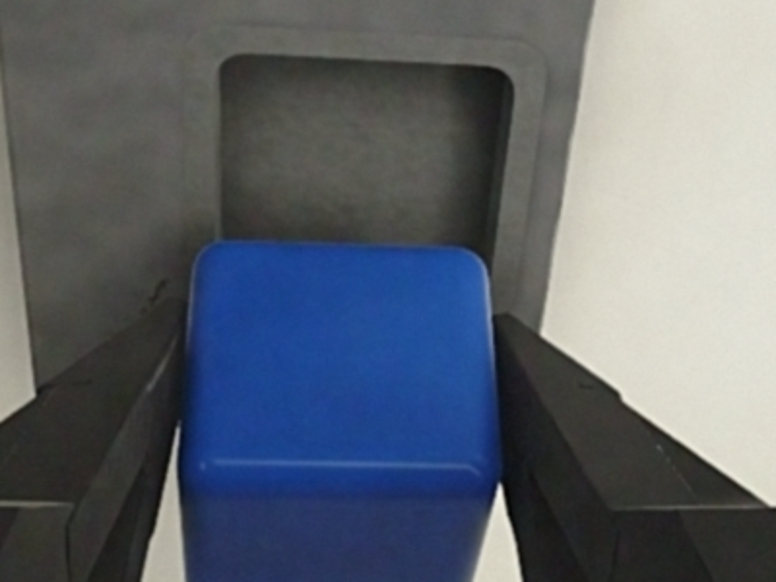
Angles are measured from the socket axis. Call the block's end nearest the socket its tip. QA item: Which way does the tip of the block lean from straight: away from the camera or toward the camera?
The tip leans 14.5° toward the camera.
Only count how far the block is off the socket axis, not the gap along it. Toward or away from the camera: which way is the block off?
Away from the camera
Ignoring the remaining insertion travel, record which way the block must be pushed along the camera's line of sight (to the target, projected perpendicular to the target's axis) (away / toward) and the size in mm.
Toward, 20 mm
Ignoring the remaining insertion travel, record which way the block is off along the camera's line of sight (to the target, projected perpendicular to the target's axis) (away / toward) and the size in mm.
Away, 20 mm
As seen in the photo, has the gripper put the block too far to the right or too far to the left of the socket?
It has put it too far to the left.
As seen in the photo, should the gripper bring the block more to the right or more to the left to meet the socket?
It should bring it more to the right.
